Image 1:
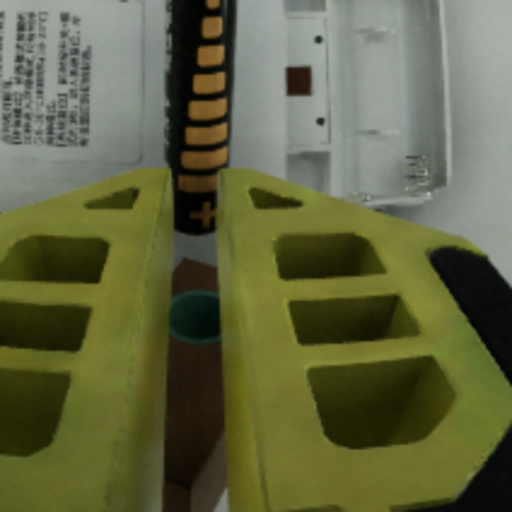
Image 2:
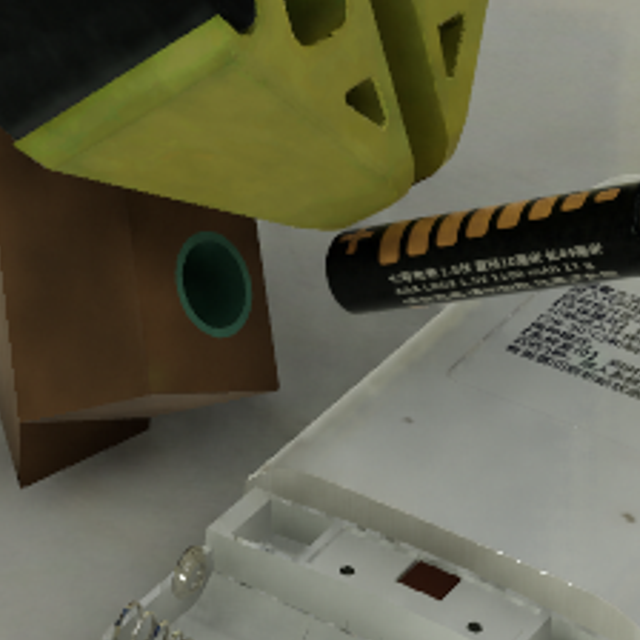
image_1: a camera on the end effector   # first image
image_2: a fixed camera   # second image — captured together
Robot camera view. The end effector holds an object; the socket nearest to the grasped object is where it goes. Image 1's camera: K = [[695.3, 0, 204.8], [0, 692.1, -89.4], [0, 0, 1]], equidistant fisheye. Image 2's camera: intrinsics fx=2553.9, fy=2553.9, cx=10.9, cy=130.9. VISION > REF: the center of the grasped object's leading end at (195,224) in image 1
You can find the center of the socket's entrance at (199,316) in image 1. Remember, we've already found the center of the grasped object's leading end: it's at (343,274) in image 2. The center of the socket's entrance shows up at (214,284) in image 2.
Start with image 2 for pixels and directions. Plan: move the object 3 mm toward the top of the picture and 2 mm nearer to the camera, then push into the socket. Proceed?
Not yet. Tilt the object's back end 4° toward the top of the picture, pivoting on its leading end. Then make that move, and guide it straight in.
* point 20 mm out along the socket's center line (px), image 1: (200,232)
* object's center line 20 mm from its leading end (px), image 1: (198,116)
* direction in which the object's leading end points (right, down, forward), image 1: [-0.03, 0.98, 0.17]
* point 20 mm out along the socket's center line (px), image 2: (334,253)
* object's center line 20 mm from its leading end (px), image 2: (479,253)
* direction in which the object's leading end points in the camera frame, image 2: [-0.67, 0.16, 0.72]
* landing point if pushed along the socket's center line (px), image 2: (227,302)
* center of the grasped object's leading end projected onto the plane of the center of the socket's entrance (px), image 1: (194,304)

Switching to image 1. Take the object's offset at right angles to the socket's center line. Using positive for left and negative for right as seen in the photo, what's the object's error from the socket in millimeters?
+1 mm

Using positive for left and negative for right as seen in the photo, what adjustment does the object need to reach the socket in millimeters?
-1 mm
